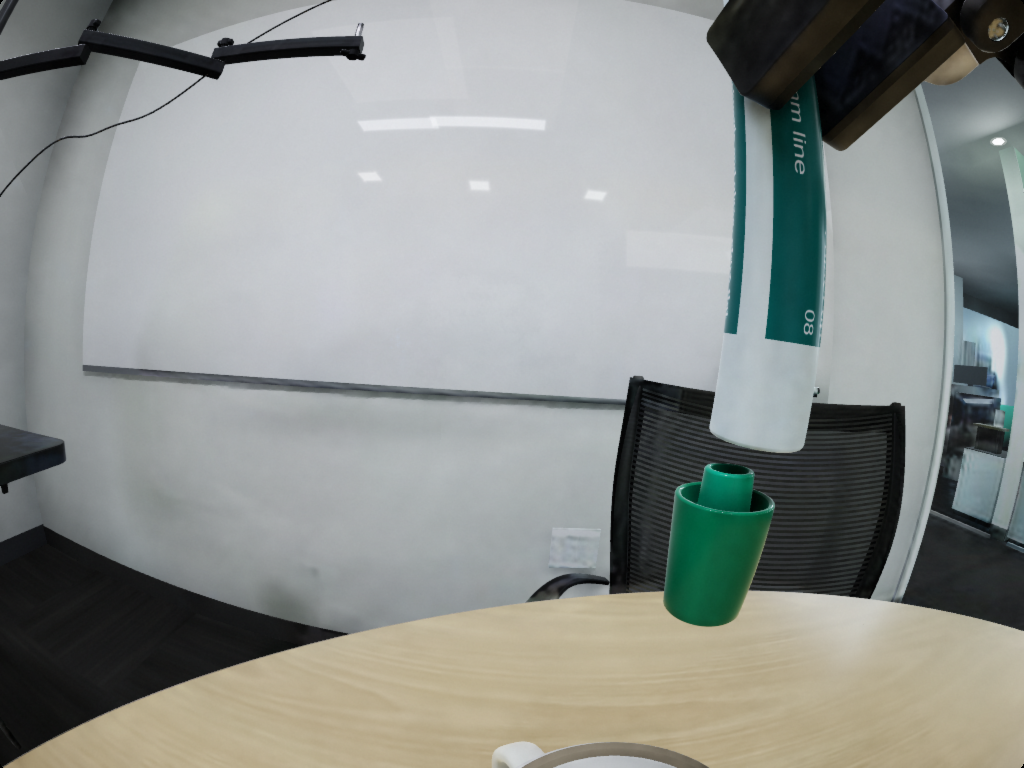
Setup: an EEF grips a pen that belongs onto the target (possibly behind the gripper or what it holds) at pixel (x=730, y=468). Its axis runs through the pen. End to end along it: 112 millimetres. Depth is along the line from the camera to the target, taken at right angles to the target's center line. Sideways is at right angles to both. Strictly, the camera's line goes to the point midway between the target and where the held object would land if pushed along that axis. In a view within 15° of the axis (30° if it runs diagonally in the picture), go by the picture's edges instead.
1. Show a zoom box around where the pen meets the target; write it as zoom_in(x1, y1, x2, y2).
zoom_in(600, 230, 880, 510)
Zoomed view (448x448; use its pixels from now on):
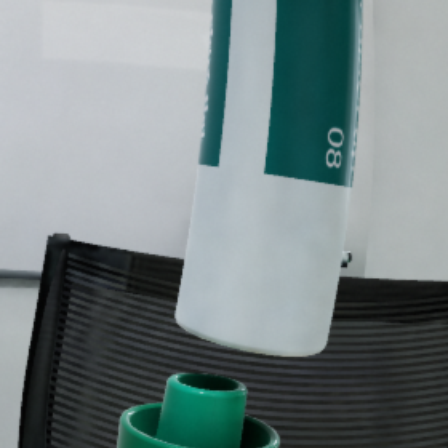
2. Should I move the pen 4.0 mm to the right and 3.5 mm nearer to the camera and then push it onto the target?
No. That move goes the wrong way. Tilt the pen's tail end 3° to the left and 4° further from the camera, pivoting on its leading end. Shift the pen 4.0 mm to the left and 3.5 mm nearer to the camera. Then guide it straight on.
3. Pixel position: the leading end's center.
[249, 333]
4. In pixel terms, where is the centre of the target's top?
[208, 381]
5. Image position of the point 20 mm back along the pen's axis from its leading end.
[277, 156]
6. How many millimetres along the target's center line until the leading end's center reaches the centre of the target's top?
5.3 mm
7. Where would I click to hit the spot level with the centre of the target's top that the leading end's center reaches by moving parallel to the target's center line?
[242, 379]
